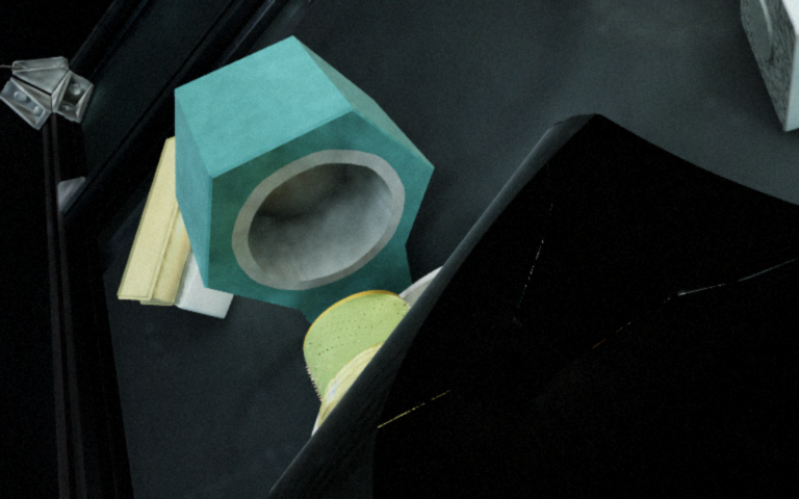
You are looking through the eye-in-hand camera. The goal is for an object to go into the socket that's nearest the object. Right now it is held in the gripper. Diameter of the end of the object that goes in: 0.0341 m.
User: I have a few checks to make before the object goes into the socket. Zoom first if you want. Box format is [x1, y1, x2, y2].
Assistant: [190, 120, 490, 420]
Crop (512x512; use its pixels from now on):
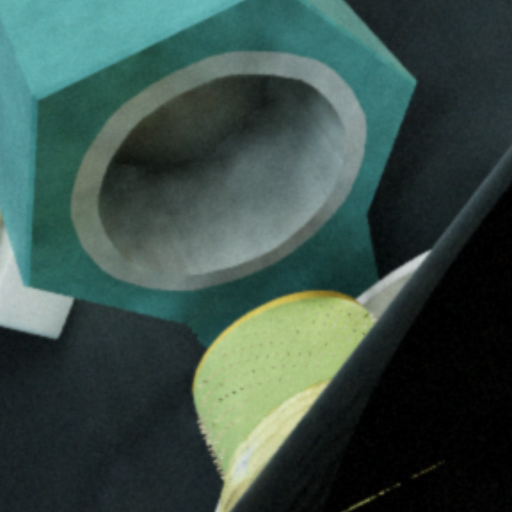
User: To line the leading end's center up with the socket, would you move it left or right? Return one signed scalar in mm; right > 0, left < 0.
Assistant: 5.1
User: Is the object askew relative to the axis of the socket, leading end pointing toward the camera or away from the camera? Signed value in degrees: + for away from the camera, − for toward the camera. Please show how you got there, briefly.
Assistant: Leading end at [284, 360]
10 mm back along its center line: [316, 419]
If it were straight, that would be at [318, 422]
The difference has a component of 3.1 px toward the camera
At about 3.72 px/mm, that's 3.1 / 3.72 = 0.8 mm
Its tail end leans asin(0.8 / 10) = 5° that way, so its leading end points away from the camera
=> 5
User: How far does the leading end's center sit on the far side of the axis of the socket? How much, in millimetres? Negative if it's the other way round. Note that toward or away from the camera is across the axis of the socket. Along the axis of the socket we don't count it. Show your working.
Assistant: Leading end at [284, 360], socket at [229, 182]
Gap along the axis ≈ 21.7 mm
Pushed straight in, it lands at [222, 246]
Its miss has a component of 52.7 px away from the camera
Scale that way ≈ 4.77 px/mm
Offset = 52.7 / 4.77 = 11.0 mm
=> 11.0
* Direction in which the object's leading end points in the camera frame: [-0.44, -0.61, 0.66]
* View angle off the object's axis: 54°
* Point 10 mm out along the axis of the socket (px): [258, 231]
